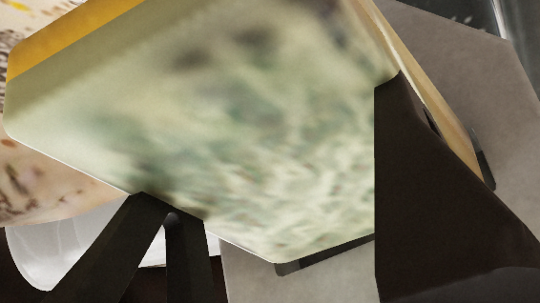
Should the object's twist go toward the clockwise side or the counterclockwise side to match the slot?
counterclockwise
